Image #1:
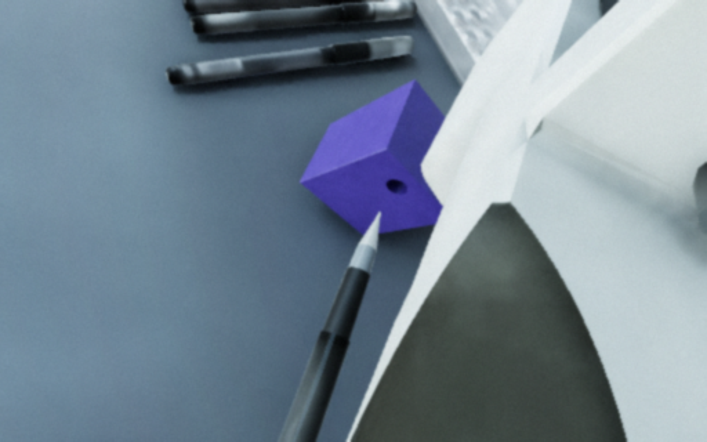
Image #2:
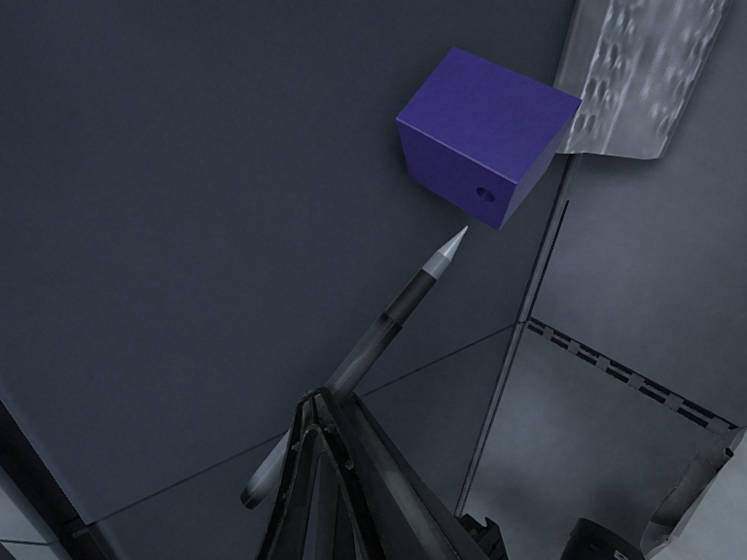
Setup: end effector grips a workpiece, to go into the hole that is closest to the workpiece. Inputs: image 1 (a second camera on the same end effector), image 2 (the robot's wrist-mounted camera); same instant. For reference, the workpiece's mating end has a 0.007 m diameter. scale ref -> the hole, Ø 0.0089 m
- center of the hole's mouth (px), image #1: [397, 187]
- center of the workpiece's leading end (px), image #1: [380, 212]
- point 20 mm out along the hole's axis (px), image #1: [381, 229]
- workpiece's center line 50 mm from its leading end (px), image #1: [330, 350]
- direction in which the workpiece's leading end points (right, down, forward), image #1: [0.33, -0.83, 0.44]
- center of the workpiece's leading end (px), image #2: [467, 226]
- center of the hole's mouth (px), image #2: [485, 194]
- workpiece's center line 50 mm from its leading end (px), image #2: [387, 327]
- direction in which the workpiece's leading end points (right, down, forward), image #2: [0.62, -0.78, -0.01]
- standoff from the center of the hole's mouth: 17.2 mm
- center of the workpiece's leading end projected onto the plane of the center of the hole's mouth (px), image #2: [494, 192]
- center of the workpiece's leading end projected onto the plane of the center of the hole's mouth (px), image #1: [394, 175]

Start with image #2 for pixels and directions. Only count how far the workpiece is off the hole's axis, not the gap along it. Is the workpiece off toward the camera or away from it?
toward

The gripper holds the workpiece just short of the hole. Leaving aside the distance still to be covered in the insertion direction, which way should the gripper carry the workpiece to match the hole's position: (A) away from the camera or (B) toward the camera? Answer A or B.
A

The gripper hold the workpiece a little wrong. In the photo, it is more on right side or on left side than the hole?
Right side

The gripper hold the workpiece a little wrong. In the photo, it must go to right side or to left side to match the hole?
Left side

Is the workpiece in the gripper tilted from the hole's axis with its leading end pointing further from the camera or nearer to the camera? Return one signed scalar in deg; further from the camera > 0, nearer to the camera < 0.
-2

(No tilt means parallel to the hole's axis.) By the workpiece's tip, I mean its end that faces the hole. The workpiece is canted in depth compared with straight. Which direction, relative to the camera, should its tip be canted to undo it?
Away from the camera

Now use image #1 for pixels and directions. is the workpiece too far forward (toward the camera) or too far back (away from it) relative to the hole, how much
too far forward, 6.2 mm

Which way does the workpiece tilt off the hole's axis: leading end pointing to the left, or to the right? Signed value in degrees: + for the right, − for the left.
-1
